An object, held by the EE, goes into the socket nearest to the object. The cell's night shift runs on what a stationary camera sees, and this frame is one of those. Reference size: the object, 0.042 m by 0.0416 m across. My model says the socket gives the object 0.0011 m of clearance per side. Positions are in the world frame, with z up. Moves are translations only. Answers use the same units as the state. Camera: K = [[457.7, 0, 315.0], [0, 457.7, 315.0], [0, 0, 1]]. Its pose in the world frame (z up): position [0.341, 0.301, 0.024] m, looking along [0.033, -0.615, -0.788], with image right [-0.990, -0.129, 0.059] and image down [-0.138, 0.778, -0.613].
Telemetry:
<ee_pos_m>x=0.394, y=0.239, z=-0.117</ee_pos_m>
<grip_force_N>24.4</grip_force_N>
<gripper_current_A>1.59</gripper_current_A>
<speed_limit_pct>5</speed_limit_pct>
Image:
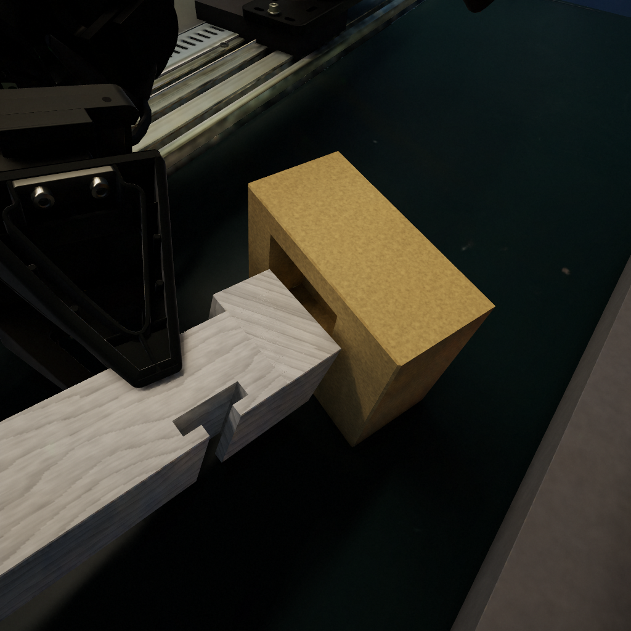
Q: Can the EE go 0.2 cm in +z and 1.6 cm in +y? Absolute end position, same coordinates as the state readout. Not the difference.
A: x=0.394, y=0.255, z=-0.115
